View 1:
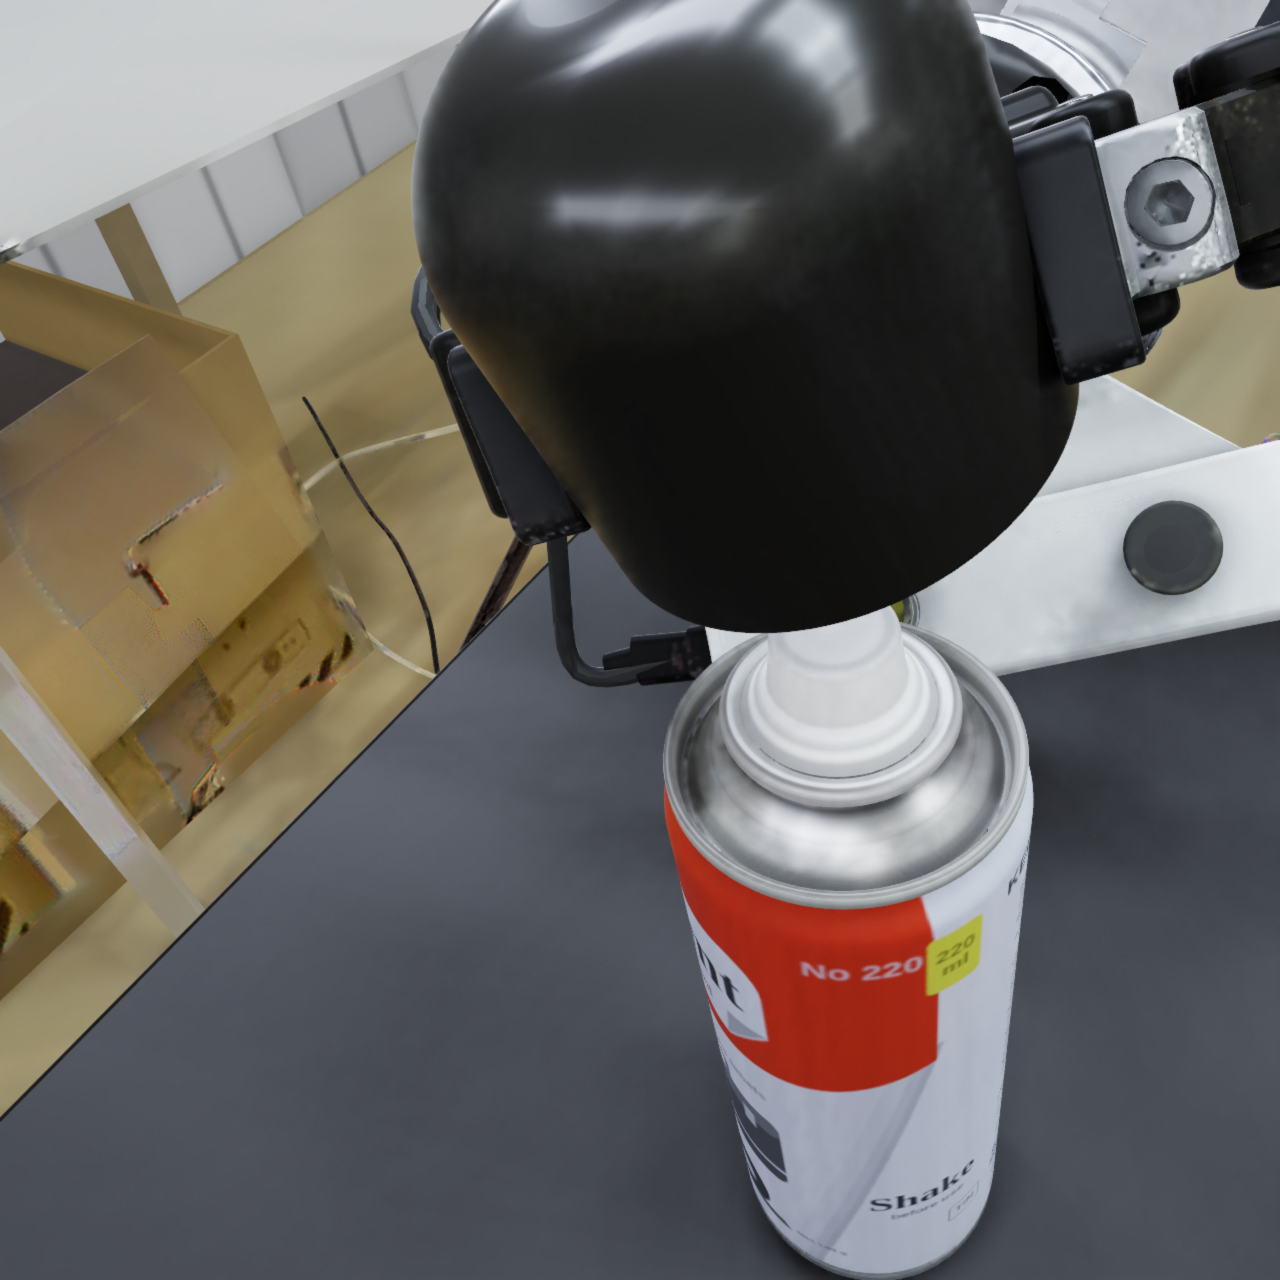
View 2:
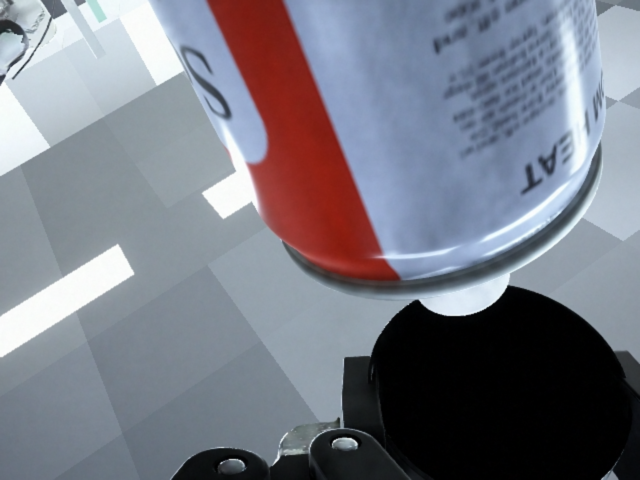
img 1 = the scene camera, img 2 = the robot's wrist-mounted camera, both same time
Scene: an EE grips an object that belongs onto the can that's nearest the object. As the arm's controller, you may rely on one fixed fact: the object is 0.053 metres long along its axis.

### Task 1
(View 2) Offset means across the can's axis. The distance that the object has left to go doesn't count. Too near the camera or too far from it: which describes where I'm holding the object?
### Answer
Too far from it.

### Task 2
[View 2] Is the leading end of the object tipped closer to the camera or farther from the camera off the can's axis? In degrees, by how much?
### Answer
Closer, 7.1°

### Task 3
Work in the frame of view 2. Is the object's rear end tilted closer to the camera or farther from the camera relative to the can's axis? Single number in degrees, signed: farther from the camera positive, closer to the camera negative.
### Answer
7.1

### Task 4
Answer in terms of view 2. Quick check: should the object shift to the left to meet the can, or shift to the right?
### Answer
It should shift to the left.

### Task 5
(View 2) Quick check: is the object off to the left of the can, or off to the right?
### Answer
It's off to the right.
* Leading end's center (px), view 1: (826, 434)
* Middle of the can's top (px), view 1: (834, 627)
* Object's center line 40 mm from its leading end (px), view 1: (669, 117)
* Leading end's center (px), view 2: (496, 381)
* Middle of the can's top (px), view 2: (462, 282)
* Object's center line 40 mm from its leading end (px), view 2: (475, 470)
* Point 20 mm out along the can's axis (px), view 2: (484, 352)
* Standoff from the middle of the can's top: 31.4 mm
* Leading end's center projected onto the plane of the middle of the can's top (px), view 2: (464, 275)
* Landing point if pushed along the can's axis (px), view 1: (838, 635)
